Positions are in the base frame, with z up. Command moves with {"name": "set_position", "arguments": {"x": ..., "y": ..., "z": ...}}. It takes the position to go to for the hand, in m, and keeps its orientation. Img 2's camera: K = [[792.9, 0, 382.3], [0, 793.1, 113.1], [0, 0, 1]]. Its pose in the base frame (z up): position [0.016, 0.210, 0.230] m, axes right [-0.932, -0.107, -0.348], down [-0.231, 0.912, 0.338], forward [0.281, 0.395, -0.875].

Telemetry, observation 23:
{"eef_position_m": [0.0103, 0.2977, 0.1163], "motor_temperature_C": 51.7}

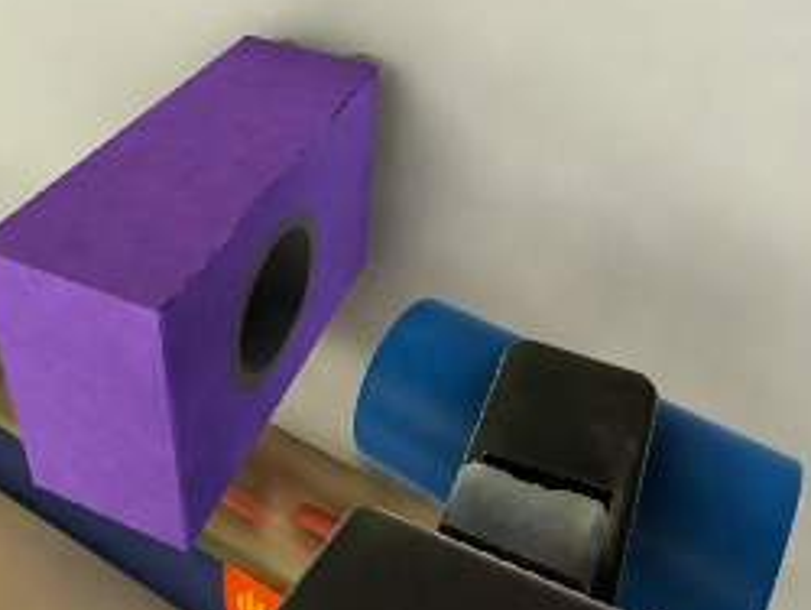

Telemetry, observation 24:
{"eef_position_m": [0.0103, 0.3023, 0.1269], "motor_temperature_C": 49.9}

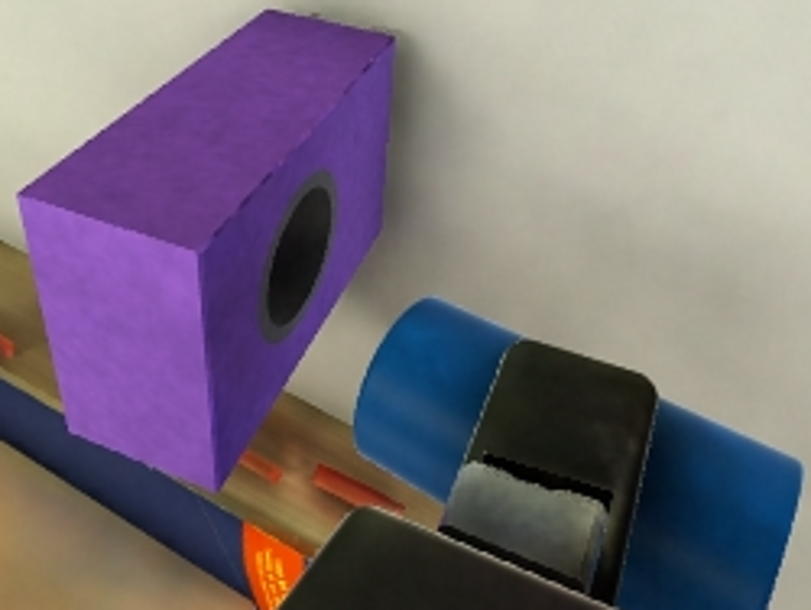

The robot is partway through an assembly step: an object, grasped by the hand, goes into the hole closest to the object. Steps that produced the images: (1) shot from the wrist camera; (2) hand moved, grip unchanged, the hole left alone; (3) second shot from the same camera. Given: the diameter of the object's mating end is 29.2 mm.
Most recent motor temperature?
49.9 C
